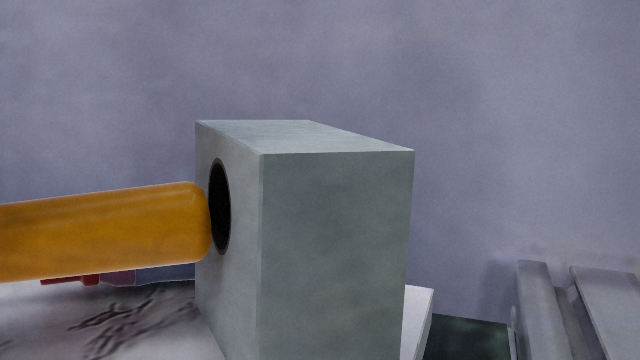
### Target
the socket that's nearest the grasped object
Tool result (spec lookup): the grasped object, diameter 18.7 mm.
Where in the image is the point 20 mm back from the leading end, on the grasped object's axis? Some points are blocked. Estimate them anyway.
(115, 230)
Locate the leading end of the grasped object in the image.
(206, 219)
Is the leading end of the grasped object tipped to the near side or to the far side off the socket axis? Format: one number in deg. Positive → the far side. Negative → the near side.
-2
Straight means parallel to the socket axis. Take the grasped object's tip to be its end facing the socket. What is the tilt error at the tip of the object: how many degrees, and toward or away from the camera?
2° toward the camera
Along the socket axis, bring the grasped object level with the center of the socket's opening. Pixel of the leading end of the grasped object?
(217, 219)
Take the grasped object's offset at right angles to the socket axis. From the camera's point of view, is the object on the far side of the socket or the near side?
The far side
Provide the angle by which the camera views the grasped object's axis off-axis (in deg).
80
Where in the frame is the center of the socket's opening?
(218, 206)
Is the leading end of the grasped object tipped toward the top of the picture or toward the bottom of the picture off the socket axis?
Up
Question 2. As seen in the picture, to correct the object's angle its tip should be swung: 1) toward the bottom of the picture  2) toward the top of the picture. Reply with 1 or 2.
1
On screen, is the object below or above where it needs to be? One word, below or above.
below
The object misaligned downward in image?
Yes
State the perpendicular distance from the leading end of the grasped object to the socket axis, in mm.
3
